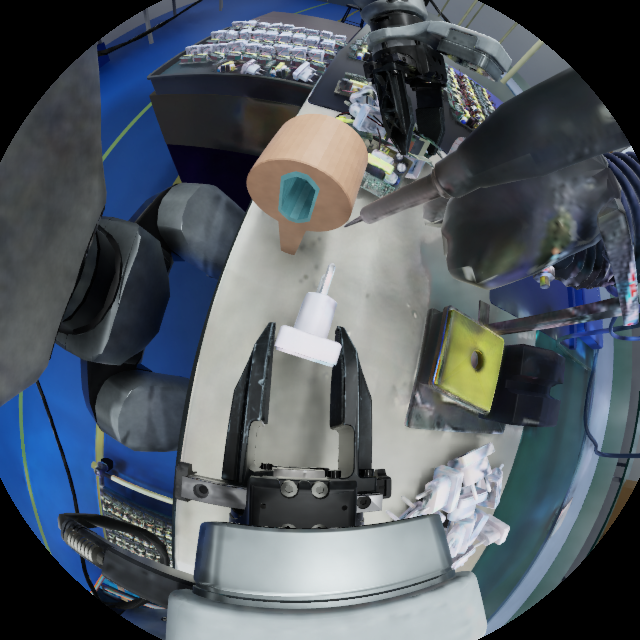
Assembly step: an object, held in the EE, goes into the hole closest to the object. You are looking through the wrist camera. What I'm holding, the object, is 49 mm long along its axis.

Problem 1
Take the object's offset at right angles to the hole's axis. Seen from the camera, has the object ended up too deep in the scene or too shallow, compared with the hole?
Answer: Too deep

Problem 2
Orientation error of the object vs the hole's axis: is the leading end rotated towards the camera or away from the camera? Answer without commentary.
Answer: Towards

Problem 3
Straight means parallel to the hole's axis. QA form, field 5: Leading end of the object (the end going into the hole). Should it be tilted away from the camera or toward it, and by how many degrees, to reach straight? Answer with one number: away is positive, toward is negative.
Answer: 1.7°

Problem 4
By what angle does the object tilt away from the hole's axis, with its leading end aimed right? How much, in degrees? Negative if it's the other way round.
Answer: -0.4

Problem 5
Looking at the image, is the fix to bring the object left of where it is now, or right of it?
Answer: The fix is to bring it left.

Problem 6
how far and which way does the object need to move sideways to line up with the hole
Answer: 29 mm left

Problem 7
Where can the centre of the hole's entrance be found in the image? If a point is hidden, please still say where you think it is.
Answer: [296, 200]

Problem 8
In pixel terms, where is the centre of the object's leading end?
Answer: [328, 269]

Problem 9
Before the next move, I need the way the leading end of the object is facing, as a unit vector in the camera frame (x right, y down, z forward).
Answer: [0.30, -0.94, 0.17]

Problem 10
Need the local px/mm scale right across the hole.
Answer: 1.9

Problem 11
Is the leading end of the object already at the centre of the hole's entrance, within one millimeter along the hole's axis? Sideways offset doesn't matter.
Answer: No

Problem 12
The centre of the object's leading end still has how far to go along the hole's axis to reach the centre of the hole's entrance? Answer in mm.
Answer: 24 mm

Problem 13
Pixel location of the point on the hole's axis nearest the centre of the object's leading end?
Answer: [279, 238]

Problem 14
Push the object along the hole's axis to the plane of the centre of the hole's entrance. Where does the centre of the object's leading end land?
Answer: [340, 233]

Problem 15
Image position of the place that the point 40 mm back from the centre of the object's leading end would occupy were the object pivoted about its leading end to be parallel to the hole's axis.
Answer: [305, 341]
